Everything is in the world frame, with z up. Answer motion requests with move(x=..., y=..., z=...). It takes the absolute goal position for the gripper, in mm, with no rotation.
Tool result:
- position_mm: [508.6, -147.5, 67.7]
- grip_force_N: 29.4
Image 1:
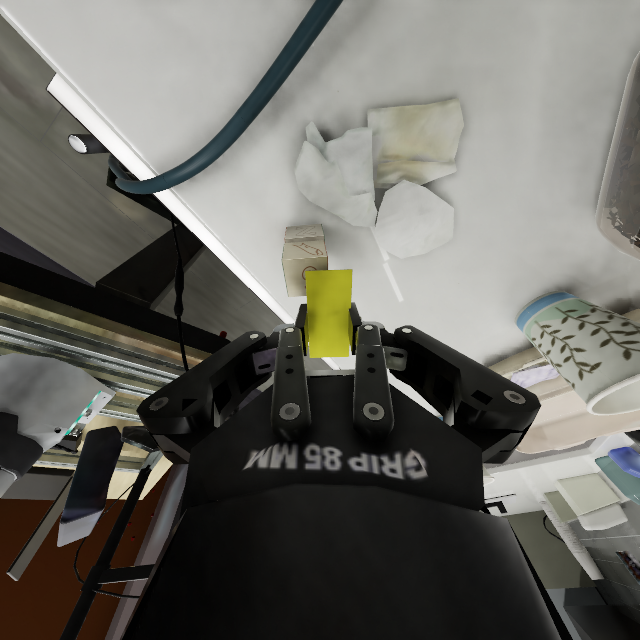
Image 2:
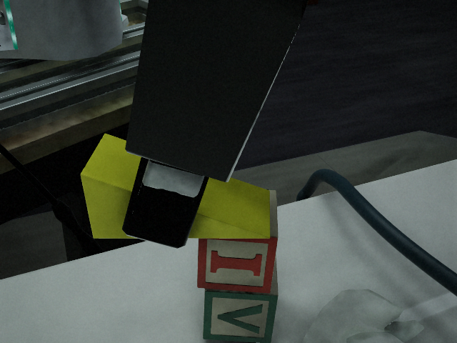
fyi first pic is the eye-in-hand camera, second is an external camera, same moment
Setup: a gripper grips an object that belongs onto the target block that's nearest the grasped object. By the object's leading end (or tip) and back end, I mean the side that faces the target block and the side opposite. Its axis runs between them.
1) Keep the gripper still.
move(x=508.6, y=-147.5, z=67.7)
